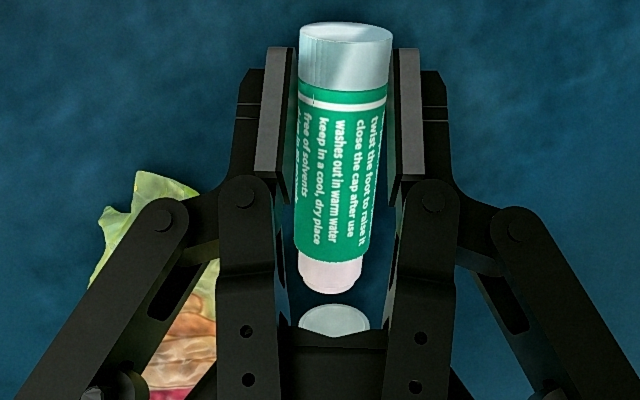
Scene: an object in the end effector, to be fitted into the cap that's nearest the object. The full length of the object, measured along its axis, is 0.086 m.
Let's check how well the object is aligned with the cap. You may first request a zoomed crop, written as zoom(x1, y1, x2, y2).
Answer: zoom(80, 20, 460, 400)
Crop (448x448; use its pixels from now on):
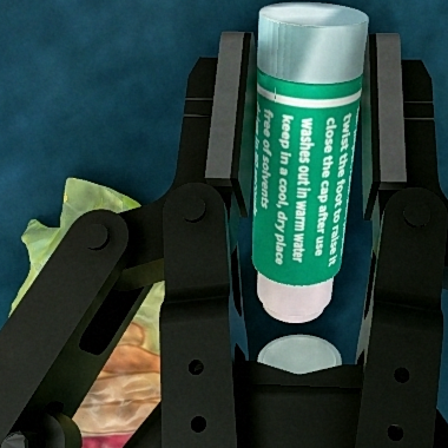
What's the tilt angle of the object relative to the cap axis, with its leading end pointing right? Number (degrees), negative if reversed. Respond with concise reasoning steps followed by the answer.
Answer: Leading end at (293, 303)
50 mm back along its center line: (304, 153)
If it were straight, that would be at (290, 146)
The difference has a component of 13.6 px right
At about 3.74 px/mm, that's 13.6 / 3.74 = 3.6 mm
Its tail end leans asin(3.6 / 50) = 4° that way, so its leading end points left
=> -4
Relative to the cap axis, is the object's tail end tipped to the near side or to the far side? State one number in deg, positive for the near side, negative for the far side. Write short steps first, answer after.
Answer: Leading end at (293, 303)
50 mm back along its center line: (304, 153)
If it were straight, that would be at (290, 146)
The difference has a component of 6.1 px to the near side
At about 1.19 px/mm, that's 6.1 / 1.19 = 5.1 mm
Its tail end leans asin(5.1 / 50) = 6° that way, so its leading end points to the far side
=> 6
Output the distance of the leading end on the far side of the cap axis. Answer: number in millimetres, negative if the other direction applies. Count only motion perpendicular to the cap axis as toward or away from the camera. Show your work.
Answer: Leading end at (293, 303), cap at (299, 358)
Gap along the axis ≈ 19.2 mm
Pushed straight in, it lands at (294, 354)
Its miss has a component of 4.7 px to the far side
Scale that way ≈ 1.99 px/mm
Offset = 4.7 / 1.99 = 2.4 mm
=> 2.4
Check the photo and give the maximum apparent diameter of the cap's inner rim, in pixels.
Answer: 72
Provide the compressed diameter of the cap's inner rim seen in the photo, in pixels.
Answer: 45
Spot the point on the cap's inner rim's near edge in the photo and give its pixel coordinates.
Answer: (299, 383)
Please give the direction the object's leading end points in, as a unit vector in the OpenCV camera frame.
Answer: [-0.05, 0.86, 0.50]
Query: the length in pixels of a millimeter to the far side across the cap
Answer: 2.0
